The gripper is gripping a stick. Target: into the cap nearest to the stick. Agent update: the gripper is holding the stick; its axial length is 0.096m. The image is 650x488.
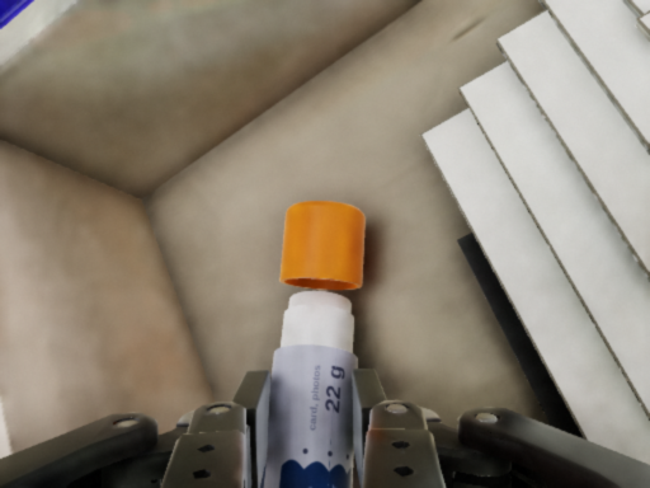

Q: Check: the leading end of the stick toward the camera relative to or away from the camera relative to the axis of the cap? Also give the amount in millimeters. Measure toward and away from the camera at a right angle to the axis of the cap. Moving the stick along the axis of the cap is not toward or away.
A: Hard to tell from this view: probably between 2.0 mm away and 15.0 mm away. I'd look again from closer, or from another side.

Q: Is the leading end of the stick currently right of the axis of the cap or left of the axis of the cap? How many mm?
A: Right, 0.2 mm

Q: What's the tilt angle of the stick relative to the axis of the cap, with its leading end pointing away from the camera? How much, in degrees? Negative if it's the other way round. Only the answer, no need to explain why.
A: 15

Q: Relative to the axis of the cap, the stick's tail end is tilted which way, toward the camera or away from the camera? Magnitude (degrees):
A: Toward, 15°
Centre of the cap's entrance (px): [320, 284]
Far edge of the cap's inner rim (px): [320, 288]
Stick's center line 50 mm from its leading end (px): [307, 464]
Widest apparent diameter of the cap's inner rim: 73 px
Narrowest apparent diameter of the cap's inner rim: 10 px
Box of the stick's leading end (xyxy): [289, 290, 351, 313]
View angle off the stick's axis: 69°
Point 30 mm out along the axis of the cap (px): [314, 379]
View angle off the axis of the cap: 82°
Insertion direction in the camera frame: [0.07, -0.98, 0.21]
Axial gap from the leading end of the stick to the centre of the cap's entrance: 5.5 mm
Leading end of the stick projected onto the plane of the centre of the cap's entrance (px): [321, 286]
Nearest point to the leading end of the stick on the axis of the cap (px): [319, 301]
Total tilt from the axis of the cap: 15°
